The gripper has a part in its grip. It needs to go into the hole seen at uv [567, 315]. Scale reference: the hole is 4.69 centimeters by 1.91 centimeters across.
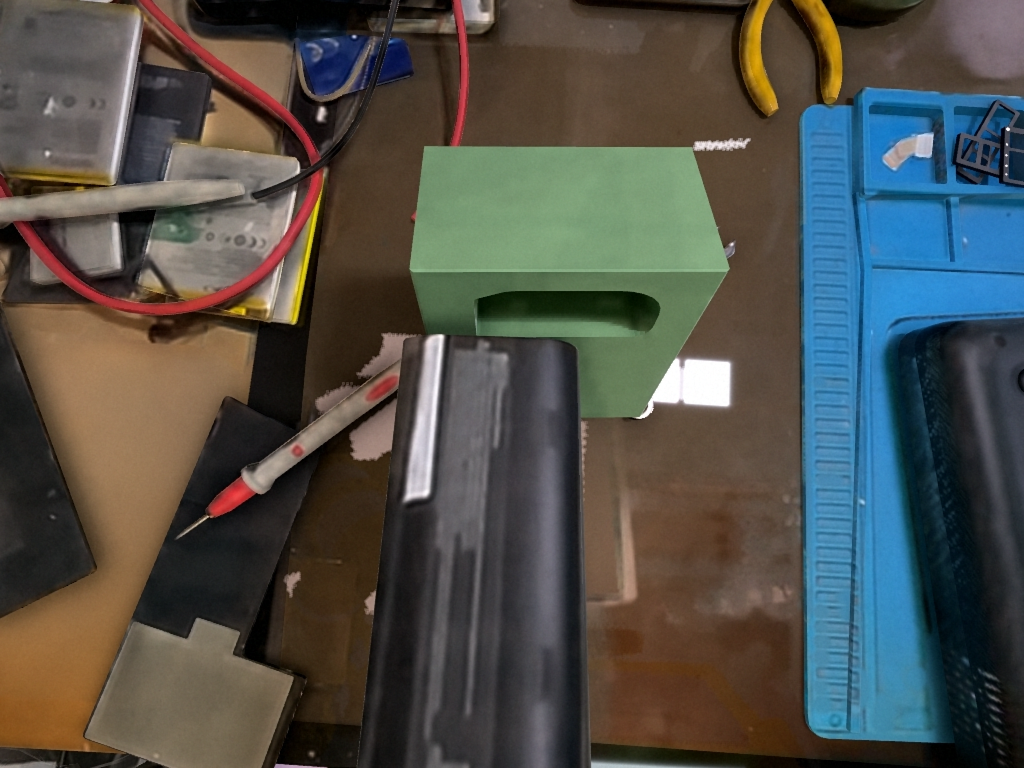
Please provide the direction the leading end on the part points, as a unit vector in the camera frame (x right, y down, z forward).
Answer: [0.02, -0.94, 0.34]
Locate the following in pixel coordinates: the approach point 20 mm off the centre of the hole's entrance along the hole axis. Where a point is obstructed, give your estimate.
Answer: (573, 384)
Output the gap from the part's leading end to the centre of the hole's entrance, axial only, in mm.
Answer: 3.5
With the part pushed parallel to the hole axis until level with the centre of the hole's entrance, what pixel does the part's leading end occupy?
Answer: (493, 338)
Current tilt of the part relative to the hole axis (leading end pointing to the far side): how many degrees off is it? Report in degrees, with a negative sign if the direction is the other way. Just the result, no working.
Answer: -9
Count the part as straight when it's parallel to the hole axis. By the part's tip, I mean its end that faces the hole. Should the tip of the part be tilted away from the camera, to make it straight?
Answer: Yes
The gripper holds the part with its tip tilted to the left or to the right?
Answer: The tip is tilted to the right.
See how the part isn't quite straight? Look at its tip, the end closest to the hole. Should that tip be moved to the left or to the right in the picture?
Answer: Left
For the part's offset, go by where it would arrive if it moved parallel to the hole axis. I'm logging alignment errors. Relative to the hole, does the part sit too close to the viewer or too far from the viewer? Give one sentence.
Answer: It sits too far from the viewer.
